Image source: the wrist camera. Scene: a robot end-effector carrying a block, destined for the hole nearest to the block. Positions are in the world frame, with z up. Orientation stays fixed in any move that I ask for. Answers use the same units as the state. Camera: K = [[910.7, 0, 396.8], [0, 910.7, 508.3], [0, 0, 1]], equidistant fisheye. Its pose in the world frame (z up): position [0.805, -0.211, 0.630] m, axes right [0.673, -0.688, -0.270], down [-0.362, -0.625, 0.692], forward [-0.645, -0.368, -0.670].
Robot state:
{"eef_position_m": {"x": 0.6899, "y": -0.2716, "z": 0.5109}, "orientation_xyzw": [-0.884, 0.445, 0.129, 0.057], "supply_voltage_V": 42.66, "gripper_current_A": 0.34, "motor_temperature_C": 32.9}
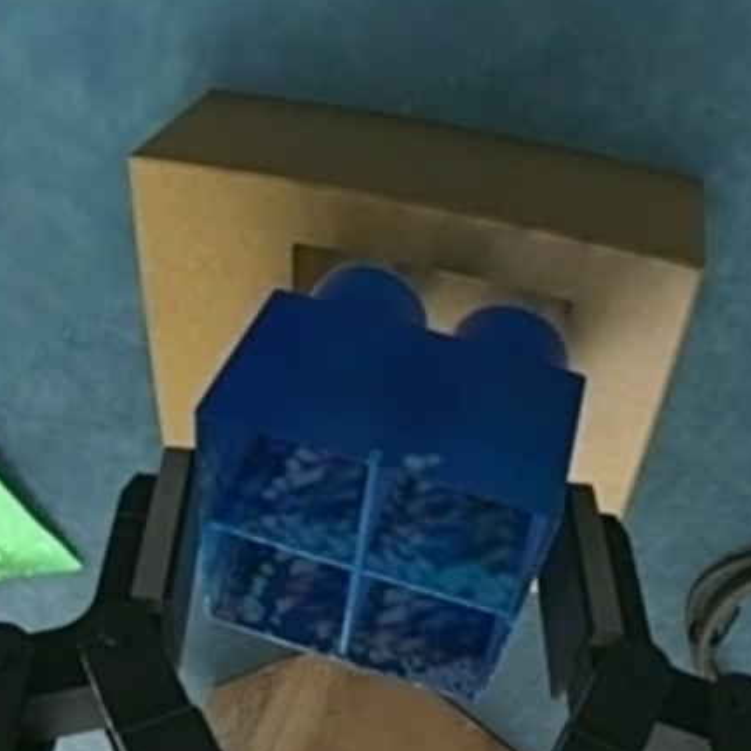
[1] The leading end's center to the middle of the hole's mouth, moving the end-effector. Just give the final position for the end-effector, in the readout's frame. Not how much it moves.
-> {"x": 0.6781, "y": -0.2747, "z": 0.4982}
